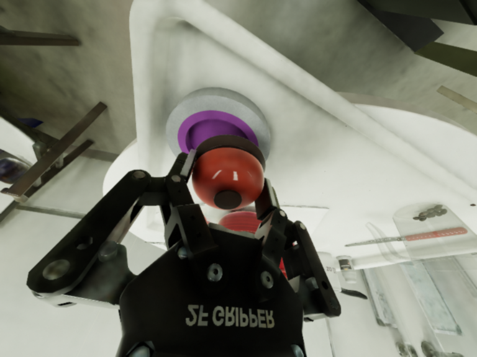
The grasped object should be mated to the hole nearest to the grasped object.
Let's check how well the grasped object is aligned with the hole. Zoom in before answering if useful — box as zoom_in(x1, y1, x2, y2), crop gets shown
zoom_in(140, 80, 320, 260)
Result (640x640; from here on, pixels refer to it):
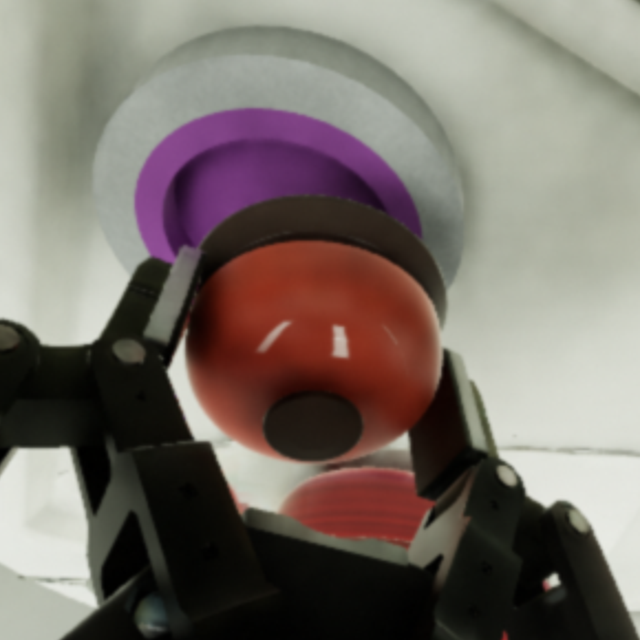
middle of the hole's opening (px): (279, 245)
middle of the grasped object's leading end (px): (317, 307)
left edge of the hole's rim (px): (162, 217)
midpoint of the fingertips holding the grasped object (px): (316, 313)
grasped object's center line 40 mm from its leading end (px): (308, 419)
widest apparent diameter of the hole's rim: 239 px
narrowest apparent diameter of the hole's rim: 177 px
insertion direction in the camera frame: [0.09, -0.77, 0.63]
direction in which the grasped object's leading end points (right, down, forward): [0.00, -0.70, 0.72]
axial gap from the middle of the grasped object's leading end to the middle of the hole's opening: 28.1 mm
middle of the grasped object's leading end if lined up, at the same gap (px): (262, 309)
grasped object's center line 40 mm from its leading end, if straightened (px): (295, 430)
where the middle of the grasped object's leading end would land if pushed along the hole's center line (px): (328, 242)
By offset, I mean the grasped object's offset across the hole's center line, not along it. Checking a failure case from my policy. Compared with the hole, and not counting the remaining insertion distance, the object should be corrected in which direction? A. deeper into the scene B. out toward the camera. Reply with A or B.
A
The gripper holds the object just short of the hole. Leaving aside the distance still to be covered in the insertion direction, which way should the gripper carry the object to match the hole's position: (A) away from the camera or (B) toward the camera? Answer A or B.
A
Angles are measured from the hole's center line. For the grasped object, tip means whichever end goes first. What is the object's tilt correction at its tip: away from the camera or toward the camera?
The tip needs 7° toward the camera.
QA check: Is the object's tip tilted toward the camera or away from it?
The tip is tilted 7° away from the camera.
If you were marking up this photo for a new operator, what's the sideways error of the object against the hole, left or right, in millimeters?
Right, 14.8 mm
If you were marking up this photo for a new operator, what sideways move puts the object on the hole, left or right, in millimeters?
Left, 14.8 mm
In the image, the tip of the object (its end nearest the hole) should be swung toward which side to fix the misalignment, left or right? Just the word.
right
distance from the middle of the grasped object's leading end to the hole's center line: 16.0 mm
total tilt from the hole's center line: 8 degrees
